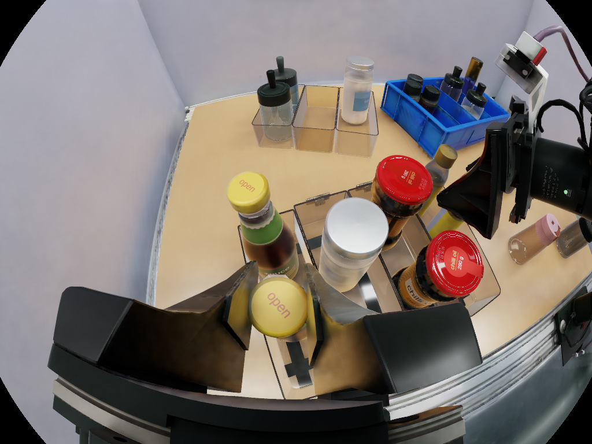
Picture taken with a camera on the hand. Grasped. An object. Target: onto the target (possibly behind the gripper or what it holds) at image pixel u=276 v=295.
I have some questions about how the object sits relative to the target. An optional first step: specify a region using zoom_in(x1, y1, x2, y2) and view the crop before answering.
zoom_in(220, 270, 330, 380)
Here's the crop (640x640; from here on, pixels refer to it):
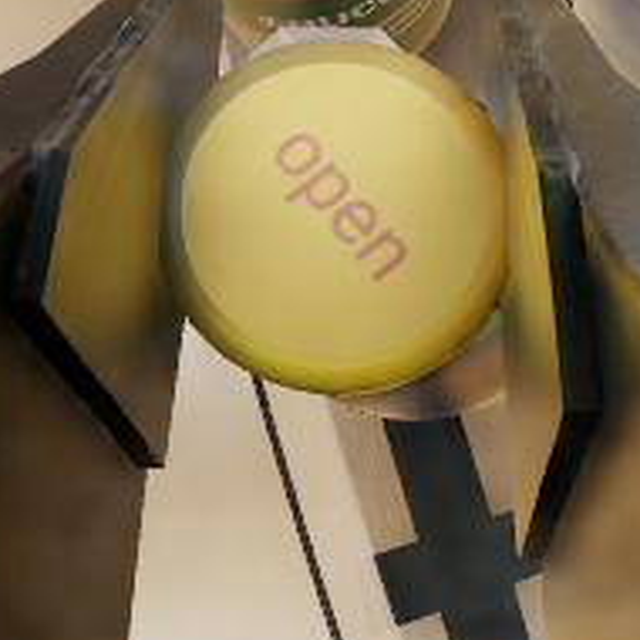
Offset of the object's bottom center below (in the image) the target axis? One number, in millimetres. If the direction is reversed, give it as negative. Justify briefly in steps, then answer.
Bottom at (340, 229), target at (325, 146)
Gap along the axis ≈ 2.3 mm
Pushed straight on, it lands at (343, 232)
Its miss has a component of 85.5 px toward the bottom of the picture
Scale that way ≈ 9.78 px/mm
Offset = 85.5 / 9.78 = 8.7 mm
Final answer: +8.7
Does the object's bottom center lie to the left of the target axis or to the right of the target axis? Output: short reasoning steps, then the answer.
Bottom at (340, 229), target at (325, 146)
Gap along the axis ≈ 2.3 mm
Pushed straight on, it lands at (343, 232)
Its miss has a component of 19.4 px to the right
Scale that way ≈ 10.0 px/mm
Offset = 19.4 / 10.0 = 1.9 mm
Final answer: right
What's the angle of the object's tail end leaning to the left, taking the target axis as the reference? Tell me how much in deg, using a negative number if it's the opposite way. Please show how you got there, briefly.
Bottom at (340, 229)
10 mm back along its center line: (335, 214)
If it were straight, that would be at (325, 215)
The difference has a component of 9.9 px to the right
At about 11.07 px/mm, that's 9.9 / 11.07 = 0.9 mm
Its tail end leans asin(0.9 / 10) = 5° that way, so its bottom points to the left
Final answer: -5
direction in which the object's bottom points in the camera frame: [-0.03, 0.49, 0.87]
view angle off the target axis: 14°
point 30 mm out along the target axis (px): (271, 75)
